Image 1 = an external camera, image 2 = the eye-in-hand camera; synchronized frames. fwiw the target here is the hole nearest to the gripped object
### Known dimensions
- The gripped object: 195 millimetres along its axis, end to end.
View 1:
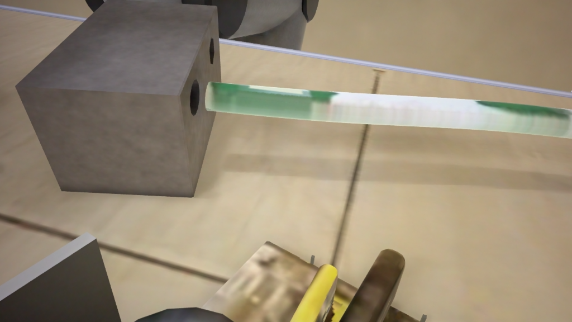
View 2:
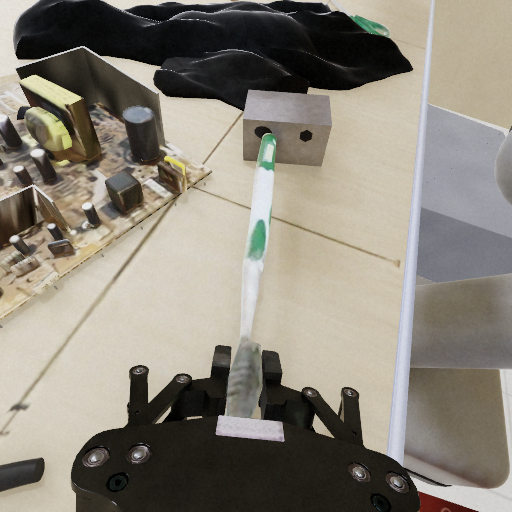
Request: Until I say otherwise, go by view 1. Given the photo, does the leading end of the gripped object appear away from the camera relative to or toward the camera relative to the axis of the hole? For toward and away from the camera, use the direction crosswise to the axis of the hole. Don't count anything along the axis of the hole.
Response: Away
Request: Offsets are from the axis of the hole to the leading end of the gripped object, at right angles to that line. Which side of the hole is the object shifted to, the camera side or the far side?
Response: The far side, 5.5 mm.
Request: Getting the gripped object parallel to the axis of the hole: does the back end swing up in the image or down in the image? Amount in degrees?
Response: 1 deg up
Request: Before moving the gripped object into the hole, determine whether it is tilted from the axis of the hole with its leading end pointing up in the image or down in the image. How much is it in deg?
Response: 1 deg up
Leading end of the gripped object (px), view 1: [208, 96]
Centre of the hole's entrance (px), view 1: [195, 97]
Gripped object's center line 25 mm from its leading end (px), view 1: [286, 102]
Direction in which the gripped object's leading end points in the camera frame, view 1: [-1.00, -0.08, -0.03]
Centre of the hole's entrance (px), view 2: [263, 132]
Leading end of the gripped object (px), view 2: [269, 138]
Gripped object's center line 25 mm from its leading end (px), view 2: [266, 159]
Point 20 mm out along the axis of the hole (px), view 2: [261, 149]
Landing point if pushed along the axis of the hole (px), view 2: [269, 135]
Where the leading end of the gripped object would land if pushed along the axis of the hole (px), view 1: [198, 95]
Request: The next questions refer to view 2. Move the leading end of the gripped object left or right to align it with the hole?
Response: Left
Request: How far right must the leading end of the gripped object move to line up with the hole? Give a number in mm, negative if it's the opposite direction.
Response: -5.2
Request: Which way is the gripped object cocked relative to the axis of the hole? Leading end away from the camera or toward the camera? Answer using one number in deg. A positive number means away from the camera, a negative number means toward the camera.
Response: -1
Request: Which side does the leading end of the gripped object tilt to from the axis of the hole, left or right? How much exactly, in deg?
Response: 1 deg right
